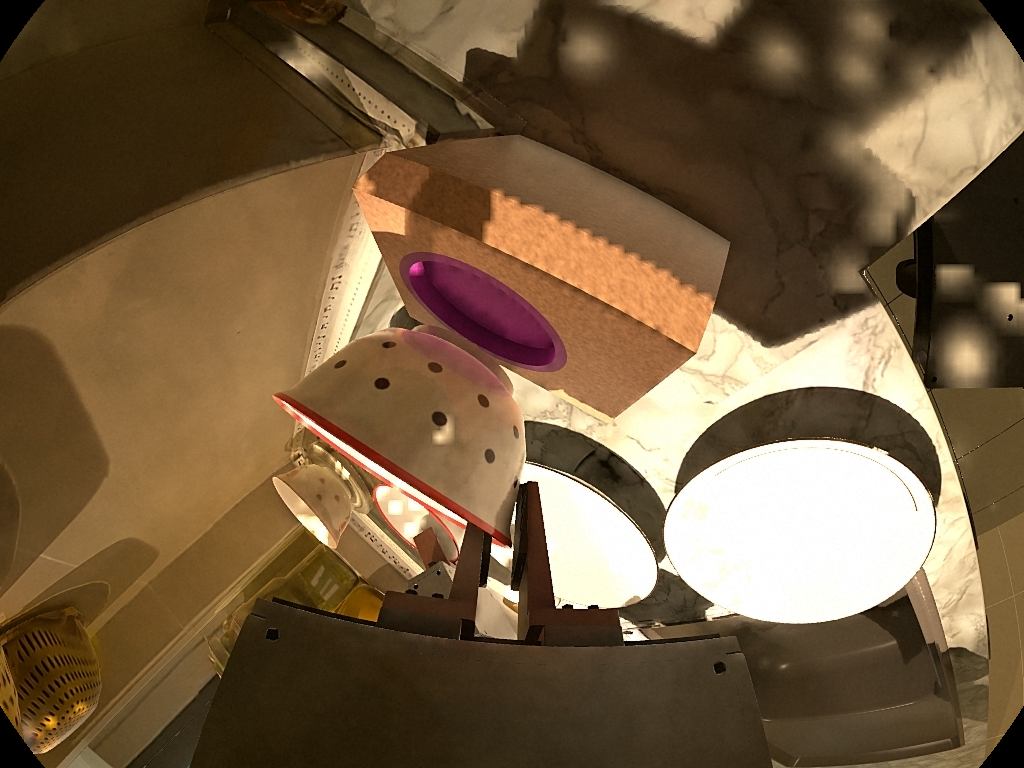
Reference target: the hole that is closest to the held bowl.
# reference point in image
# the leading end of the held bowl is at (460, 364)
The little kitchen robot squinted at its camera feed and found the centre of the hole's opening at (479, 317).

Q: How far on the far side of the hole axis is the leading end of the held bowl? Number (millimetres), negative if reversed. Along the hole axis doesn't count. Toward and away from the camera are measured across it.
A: +6.7
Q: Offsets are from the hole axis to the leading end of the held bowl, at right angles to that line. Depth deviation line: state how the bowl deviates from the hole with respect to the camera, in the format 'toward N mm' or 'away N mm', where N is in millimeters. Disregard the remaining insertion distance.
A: away 6.7 mm
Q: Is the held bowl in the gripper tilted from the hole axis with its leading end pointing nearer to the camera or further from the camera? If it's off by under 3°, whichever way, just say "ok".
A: further
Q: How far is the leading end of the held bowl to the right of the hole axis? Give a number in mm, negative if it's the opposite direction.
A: +4.3
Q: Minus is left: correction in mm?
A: -4.3 mm
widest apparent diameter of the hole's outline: 170 px
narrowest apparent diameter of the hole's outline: 59 px
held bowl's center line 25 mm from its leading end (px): (431, 410)
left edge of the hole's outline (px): (408, 273)
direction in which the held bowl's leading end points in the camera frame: [0.47, -0.80, 0.38]
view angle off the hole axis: 70°
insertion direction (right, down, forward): [0.49, -0.84, 0.25]
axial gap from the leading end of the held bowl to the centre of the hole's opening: 21.2 mm
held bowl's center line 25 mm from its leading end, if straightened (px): (431, 412)
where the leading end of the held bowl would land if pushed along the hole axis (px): (484, 327)
